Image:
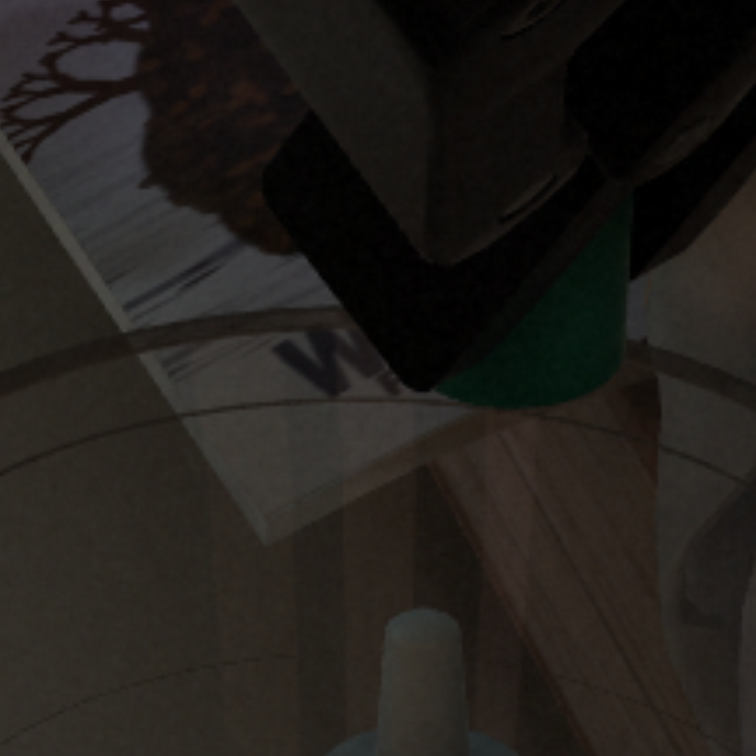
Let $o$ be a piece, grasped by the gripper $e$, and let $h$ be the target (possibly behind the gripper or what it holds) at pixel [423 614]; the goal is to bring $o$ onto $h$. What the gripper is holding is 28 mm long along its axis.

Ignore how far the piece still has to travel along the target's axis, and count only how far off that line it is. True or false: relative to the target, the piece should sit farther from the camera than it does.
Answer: True
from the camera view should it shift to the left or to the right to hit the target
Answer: to the left
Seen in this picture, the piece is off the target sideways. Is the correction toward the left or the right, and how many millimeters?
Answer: Toward the left, 7.2 mm
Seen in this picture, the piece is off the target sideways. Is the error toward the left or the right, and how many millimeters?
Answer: Toward the right, 7.2 mm
